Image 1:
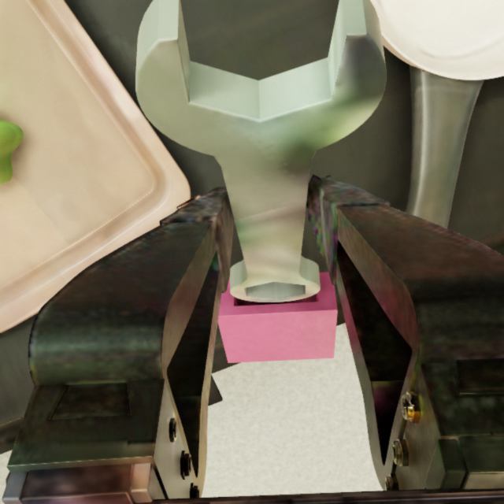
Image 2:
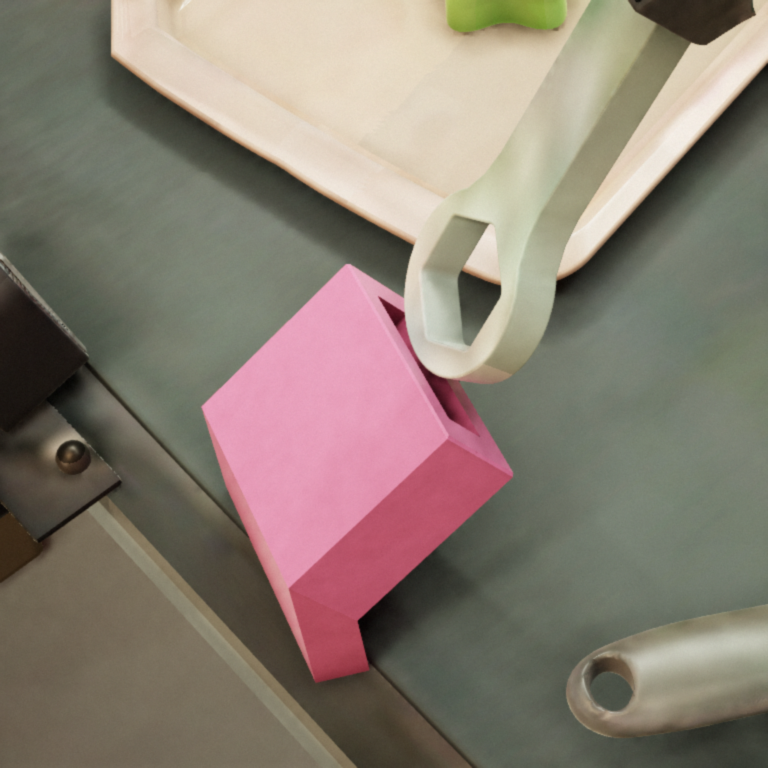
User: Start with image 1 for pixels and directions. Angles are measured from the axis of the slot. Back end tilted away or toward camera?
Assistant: toward
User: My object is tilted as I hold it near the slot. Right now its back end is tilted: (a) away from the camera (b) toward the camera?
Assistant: b
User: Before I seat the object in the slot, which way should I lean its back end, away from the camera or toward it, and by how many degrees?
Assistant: Away from the camera, by 20.0 degrees.
